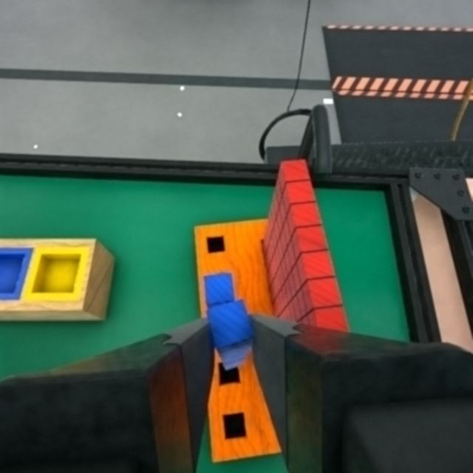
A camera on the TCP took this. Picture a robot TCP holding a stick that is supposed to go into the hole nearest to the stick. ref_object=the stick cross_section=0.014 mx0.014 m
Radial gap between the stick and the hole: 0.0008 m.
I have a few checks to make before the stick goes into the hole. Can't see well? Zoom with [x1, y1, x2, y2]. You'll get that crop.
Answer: [180, 310, 280, 410]
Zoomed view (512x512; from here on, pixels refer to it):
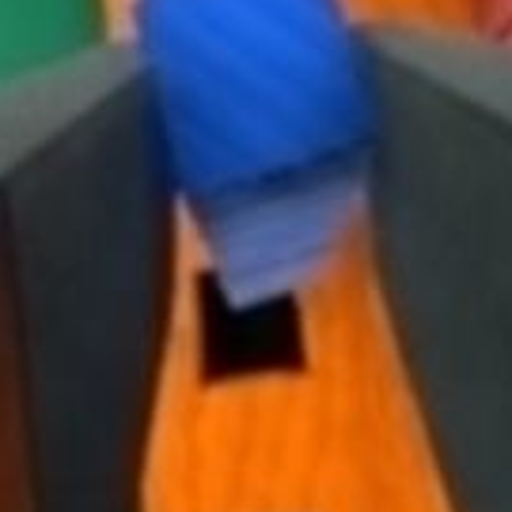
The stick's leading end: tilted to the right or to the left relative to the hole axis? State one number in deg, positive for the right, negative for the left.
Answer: 0
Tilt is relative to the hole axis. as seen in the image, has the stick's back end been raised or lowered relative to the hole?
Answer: it's been raised.
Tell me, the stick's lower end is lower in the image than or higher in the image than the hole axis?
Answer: Higher
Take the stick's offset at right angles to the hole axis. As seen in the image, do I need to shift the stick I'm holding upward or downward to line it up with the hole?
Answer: downward
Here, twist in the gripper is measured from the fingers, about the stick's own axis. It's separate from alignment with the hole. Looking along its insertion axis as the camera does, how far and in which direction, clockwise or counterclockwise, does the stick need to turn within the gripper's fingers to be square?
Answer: It needs to turn 13° clockwise in the fingers.
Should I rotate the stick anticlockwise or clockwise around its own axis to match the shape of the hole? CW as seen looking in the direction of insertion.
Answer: Clockwise
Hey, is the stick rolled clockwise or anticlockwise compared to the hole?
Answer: Anticlockwise
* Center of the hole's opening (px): [250, 318]
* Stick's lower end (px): [264, 244]
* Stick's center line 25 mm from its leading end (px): [263, 228]
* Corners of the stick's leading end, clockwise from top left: [205, 211], [295, 181], [324, 277], [232, 309]
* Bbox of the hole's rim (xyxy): [190, 254, 311, 385]
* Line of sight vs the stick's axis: 5 degrees
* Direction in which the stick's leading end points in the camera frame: [-0.01, 0.44, 0.90]
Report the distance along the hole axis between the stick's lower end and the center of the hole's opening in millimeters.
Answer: Hard to tell when looking along the axis: probably 8 to 36 mm. A look from the side would help.
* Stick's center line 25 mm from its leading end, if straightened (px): [263, 235]
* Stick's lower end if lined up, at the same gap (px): [249, 318]
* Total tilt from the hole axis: 2 degrees
